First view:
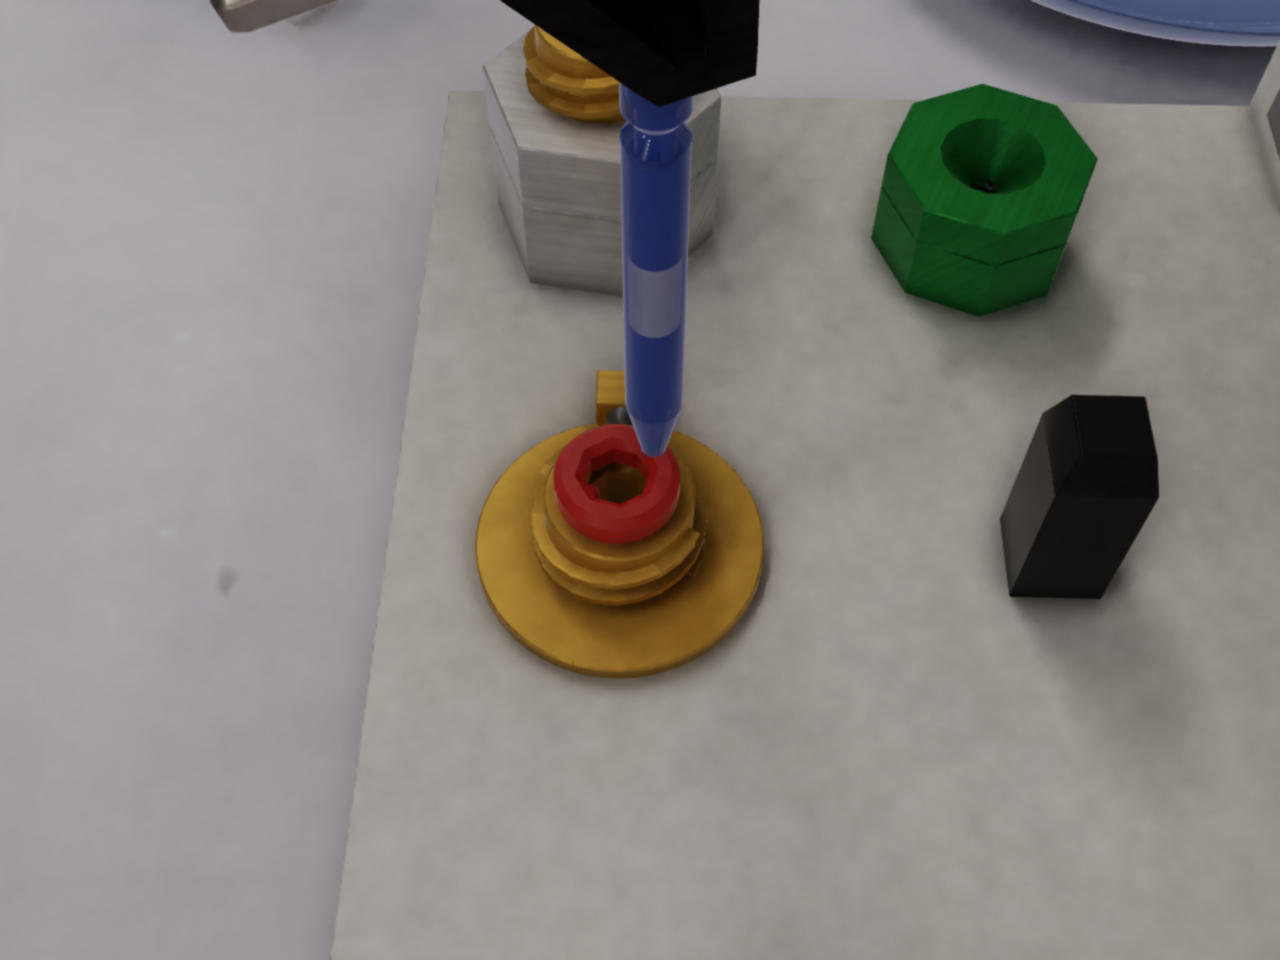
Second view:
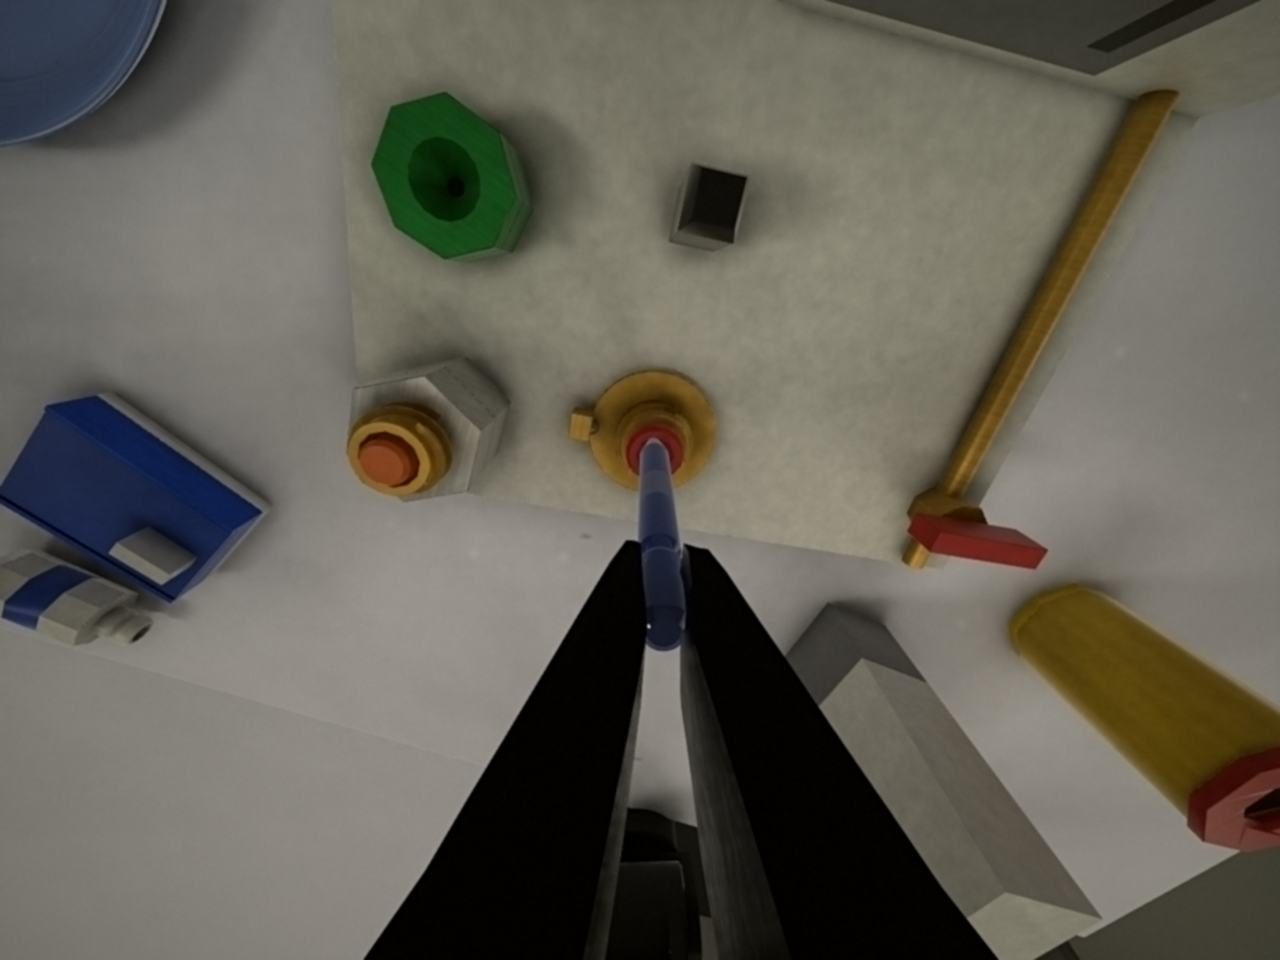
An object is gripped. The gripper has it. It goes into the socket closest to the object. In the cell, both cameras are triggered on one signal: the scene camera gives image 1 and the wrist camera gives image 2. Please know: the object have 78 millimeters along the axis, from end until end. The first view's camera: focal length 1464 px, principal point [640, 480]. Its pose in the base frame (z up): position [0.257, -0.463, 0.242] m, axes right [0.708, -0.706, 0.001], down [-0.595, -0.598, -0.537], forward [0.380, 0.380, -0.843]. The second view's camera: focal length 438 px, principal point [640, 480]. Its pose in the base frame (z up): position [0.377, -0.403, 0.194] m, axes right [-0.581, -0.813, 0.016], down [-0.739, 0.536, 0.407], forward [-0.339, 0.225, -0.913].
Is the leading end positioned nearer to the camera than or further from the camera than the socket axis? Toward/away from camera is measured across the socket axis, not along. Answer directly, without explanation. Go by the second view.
Nearer
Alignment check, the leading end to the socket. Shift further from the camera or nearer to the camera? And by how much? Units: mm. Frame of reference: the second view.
Further, 5 mm
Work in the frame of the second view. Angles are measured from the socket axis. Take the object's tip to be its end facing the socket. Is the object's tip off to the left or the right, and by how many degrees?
The right, 1.5°
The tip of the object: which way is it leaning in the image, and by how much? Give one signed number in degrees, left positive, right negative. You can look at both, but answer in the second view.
-1.5°
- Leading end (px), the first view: [653, 447]
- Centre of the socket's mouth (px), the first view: [616, 471]
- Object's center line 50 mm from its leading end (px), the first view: [655, 188]
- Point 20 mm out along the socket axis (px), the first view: [614, 388]
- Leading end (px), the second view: [653, 443]
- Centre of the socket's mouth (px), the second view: [654, 455]
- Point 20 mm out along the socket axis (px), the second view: [658, 482]
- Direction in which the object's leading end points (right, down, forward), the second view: [0.01, -0.41, 0.91]
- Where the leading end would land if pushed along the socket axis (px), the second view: [653, 438]
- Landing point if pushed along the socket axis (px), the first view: [653, 462]
